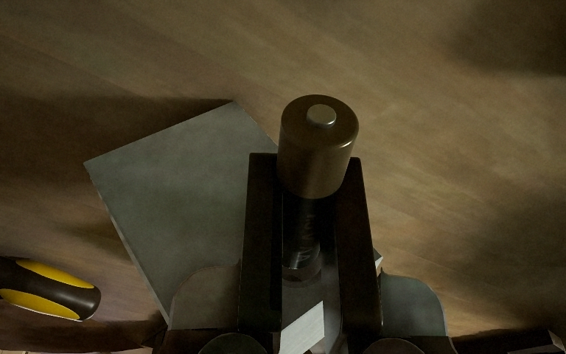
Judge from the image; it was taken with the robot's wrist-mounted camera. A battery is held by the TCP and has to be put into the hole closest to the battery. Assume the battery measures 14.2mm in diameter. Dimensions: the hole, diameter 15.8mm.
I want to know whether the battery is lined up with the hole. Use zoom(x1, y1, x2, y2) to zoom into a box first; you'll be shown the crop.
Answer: zoom(160, 110, 380, 330)
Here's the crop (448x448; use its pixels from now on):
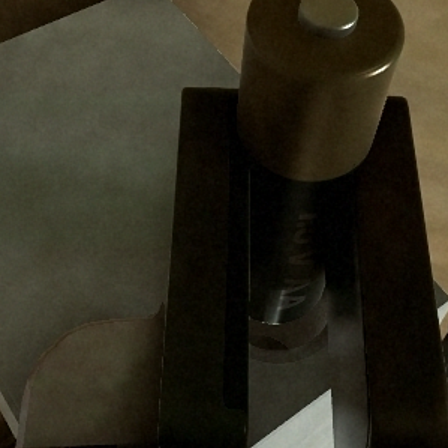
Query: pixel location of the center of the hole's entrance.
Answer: (274, 295)
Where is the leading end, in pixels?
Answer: (271, 279)
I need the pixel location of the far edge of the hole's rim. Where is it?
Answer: (285, 245)
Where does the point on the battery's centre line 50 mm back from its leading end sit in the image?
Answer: (329, 10)
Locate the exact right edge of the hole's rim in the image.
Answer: (332, 308)
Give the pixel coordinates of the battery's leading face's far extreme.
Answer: (281, 235)
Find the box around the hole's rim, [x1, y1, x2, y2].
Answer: [216, 244, 332, 350]
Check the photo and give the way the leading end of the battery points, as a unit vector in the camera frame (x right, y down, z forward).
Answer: [-0.08, 0.61, 0.79]
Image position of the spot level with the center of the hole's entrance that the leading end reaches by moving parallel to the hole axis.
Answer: (271, 281)
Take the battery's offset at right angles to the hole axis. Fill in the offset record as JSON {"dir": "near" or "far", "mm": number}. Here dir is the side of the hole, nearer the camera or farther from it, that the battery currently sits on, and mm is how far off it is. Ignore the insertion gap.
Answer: {"dir": "far", "mm": 2}
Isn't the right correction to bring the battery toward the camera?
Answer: Yes
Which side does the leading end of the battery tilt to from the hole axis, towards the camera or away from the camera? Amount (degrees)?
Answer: Away, 1°
